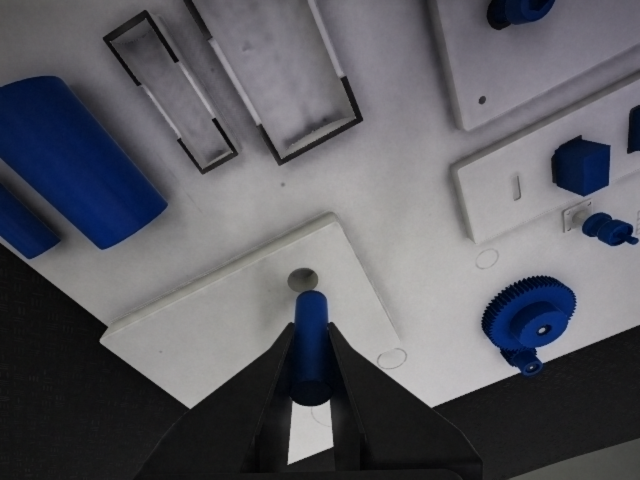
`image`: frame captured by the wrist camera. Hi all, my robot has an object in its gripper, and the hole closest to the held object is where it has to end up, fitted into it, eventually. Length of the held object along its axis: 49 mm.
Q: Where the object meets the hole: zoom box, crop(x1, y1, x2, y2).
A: crop(220, 250, 430, 460)
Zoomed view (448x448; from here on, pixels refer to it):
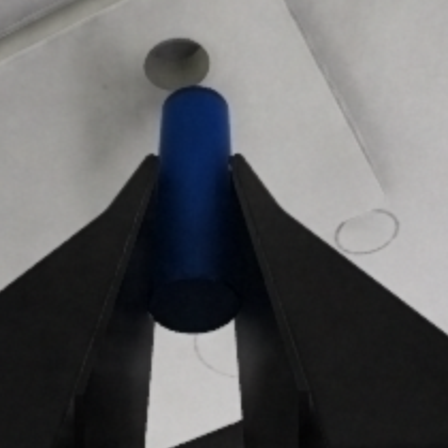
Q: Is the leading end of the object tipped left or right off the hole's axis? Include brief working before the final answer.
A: Leading end at x=195, y=111
30 mm back along its center line: x=195, y=213
If it were straight, that would be at x=209, y=212
The difference has a component of 14.1 px left
At about 5.12 px/mm, that's 14.1 / 5.12 = 2.8 mm
Its tail end leans asin(2.8 / 30) = 5° that way, so its leading end points right
Final answer: right
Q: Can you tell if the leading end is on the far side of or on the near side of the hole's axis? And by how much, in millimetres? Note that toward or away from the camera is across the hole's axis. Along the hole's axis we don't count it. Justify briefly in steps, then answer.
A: Leading end at x=195, y=111, hole at x=177, y=65
Gap along the axis ≈ 15.2 mm
Pushed straight in, it lands at x=189, y=72
Its miss has a component of 8.1 px to the far side
Scale that way ≈ 3.11 px/mm
Offset = 8.1 / 3.11 = 2.6 mm
Final answer: far side, 2.6 mm
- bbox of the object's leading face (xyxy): [161, 84, 229, 136]
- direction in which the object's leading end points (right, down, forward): [-0.03, -0.48, 0.88]
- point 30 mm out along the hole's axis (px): x=186, y=149
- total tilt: 5 degrees
